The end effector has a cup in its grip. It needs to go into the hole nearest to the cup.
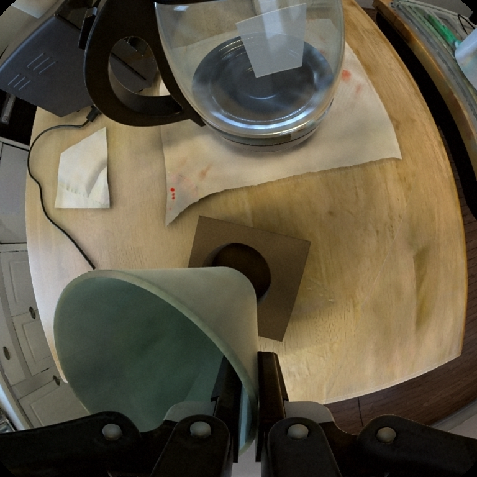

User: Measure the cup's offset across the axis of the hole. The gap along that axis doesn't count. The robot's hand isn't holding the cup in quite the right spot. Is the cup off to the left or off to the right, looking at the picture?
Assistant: It's off to the left.

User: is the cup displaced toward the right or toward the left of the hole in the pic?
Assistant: toward the left

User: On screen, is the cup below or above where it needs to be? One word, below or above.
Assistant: below

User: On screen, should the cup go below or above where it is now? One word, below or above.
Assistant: above
